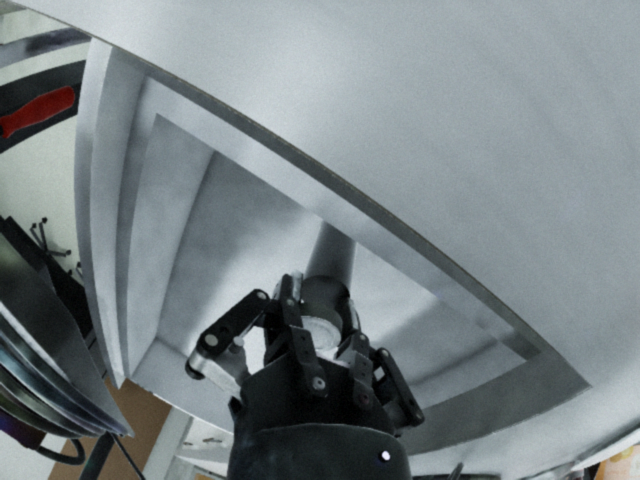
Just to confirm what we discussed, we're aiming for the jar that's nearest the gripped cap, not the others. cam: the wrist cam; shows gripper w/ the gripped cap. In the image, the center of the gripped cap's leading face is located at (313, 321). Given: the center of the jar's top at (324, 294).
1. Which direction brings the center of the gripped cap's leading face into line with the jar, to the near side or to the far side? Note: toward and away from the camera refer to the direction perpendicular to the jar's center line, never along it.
Far side
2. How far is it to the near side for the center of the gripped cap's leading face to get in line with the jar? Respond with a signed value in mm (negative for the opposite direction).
-4
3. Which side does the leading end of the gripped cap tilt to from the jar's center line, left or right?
Left
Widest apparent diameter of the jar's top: 52 px
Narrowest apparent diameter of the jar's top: 35 px
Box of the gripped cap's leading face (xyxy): [284, 302, 342, 338]
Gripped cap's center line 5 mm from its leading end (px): (312, 327)
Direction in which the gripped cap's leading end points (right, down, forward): [0.12, -0.58, 0.80]
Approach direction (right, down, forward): [0.18, -0.57, 0.80]
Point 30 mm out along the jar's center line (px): (316, 325)
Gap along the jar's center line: 30 mm
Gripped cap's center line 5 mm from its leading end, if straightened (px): (311, 327)
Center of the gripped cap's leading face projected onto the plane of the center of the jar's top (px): (320, 290)
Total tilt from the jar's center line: 4°
